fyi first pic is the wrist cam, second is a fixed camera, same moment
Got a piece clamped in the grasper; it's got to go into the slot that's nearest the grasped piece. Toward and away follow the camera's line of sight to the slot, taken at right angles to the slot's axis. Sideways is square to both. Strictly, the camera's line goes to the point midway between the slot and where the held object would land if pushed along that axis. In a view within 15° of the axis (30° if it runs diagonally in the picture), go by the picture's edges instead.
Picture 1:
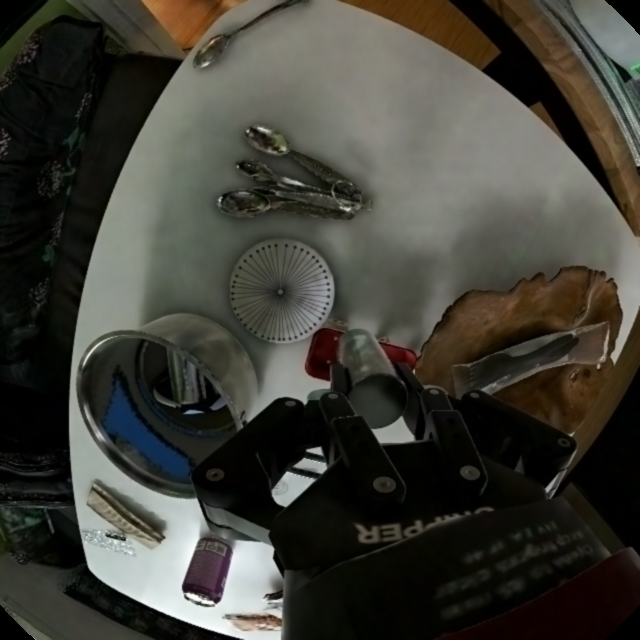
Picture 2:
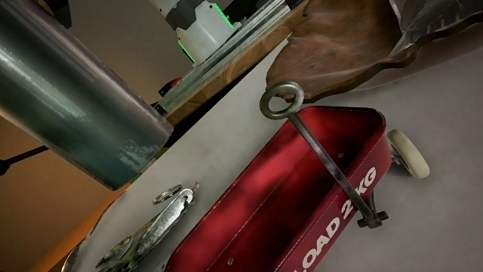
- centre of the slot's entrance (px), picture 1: [362, 364]
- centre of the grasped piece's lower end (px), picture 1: [357, 349]
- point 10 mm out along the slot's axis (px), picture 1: [363, 368]
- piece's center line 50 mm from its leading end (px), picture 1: [367, 377]
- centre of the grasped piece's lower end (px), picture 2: [144, 156]
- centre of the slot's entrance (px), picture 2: [259, 200]
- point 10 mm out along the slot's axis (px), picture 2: [241, 184]
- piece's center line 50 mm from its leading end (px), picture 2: [13, 52]
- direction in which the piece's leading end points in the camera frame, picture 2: [0.64, 0.67, 0.38]
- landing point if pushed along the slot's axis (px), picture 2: [210, 207]
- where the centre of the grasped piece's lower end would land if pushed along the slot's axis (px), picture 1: [351, 334]
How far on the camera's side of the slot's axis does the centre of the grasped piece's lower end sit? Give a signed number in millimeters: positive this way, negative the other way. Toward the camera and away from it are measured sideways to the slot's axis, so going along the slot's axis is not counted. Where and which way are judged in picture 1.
29.6
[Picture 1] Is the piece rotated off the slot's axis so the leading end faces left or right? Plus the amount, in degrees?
left, 1 degree
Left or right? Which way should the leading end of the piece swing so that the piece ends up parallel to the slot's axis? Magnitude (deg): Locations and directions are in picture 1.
right, 1 degree
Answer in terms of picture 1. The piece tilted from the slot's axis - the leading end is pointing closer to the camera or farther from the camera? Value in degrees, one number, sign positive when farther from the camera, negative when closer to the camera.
0
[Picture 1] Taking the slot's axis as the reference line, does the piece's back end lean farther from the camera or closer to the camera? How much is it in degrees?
0 degrees
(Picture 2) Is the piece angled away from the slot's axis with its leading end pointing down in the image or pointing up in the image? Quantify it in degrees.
0 degrees
